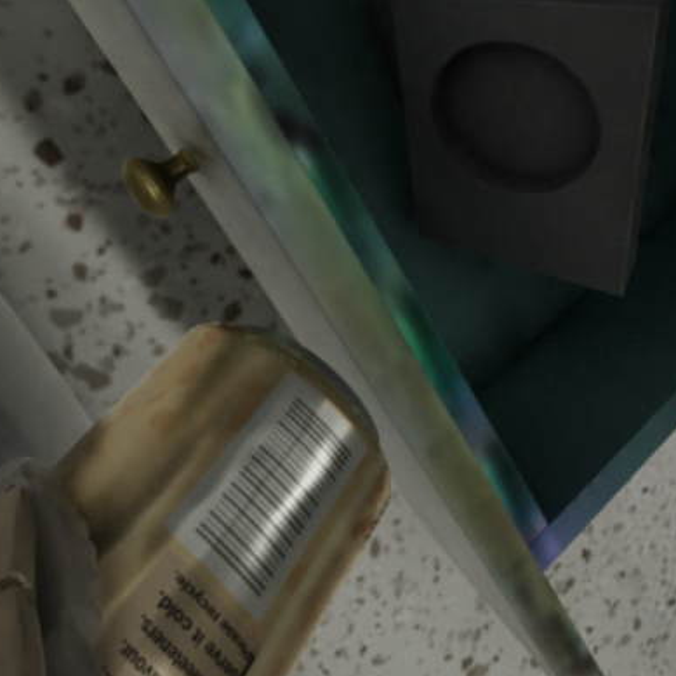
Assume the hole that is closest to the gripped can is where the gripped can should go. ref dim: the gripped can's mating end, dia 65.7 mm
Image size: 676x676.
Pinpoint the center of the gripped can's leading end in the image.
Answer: [301, 393]
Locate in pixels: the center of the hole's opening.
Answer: [508, 121]
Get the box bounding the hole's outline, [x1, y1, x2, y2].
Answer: [430, 40, 600, 193]
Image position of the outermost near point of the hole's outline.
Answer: [556, 58]
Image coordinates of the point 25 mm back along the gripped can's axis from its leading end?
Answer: [239, 473]
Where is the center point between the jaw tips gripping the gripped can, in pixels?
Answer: [94, 610]
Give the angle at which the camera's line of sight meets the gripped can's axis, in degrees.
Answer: 68
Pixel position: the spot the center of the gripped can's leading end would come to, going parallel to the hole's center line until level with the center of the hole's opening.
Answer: [502, 127]
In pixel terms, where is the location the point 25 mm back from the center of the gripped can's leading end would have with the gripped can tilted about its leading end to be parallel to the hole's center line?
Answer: [240, 474]
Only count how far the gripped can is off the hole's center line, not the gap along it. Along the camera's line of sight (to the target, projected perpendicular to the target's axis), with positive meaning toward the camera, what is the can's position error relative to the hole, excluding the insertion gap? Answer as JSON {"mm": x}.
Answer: {"mm": -4.2}
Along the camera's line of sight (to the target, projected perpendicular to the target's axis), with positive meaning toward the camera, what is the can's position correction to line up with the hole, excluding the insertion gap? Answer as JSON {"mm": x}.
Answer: {"mm": 4.2}
